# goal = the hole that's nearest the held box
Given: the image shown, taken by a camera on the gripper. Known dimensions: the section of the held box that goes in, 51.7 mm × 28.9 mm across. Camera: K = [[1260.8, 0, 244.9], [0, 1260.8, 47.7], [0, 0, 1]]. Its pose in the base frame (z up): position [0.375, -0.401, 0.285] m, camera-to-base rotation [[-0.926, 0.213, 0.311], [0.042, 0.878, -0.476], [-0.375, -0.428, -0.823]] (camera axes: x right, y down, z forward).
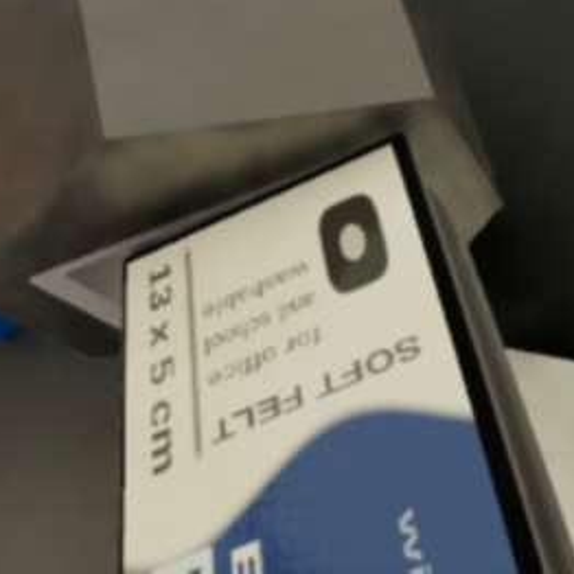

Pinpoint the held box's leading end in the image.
(296, 251)
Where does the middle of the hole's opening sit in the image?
(240, 247)
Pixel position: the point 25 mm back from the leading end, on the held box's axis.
(314, 358)
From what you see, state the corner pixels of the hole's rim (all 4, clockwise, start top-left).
(61, 274), (353, 161), (407, 223), (144, 320)
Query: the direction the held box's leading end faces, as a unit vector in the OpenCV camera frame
[-0.08, -0.51, 0.86]
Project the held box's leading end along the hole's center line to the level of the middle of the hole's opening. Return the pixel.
(284, 206)
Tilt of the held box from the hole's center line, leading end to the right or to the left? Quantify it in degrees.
3.8° right
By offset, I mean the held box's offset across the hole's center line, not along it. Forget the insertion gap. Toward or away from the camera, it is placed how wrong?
Too much toward the camera
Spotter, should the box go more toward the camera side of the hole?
No
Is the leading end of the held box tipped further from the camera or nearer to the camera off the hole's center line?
Further
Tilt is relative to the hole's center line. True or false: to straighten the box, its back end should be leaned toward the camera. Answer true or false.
false
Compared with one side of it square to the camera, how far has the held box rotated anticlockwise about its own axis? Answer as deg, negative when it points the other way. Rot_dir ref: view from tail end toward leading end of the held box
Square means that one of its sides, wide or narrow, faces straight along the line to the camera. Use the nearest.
18.2
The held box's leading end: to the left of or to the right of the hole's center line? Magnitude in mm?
9 mm right
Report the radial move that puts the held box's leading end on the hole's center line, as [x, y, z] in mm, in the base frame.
[12.3, 2.3, -9.6]
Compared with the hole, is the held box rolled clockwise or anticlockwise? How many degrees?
0.2° anticlockwise
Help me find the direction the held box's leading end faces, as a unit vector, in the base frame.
[0.23, -0.86, -0.46]
